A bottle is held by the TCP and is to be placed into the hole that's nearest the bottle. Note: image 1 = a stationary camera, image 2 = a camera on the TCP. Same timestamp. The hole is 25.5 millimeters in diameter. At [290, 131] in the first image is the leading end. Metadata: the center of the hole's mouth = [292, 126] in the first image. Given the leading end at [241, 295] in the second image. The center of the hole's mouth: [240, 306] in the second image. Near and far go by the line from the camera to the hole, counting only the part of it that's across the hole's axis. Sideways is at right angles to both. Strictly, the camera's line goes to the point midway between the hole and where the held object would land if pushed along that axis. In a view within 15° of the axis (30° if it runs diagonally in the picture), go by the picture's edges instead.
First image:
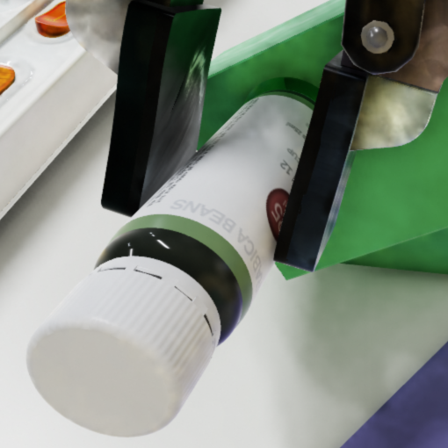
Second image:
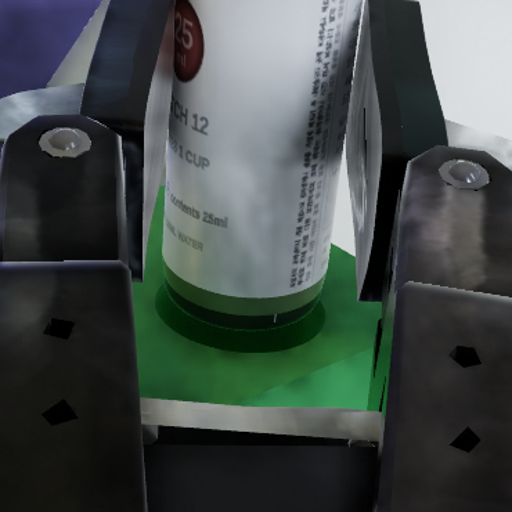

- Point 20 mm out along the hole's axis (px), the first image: [261, 166]
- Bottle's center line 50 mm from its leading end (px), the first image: [198, 253]
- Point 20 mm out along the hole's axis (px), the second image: [255, 183]
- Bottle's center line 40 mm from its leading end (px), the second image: [265, 35]
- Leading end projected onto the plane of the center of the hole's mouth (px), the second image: [240, 304]
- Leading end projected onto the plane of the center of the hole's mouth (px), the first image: [292, 128]

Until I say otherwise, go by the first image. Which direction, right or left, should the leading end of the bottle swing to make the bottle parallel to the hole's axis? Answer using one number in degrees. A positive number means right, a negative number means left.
0

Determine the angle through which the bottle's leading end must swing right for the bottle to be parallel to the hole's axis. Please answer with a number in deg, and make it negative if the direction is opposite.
0

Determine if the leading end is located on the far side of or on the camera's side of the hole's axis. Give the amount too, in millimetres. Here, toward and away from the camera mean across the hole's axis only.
Far side, 0.5 mm

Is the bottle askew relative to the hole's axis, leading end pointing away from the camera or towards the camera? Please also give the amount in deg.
Away, 2°
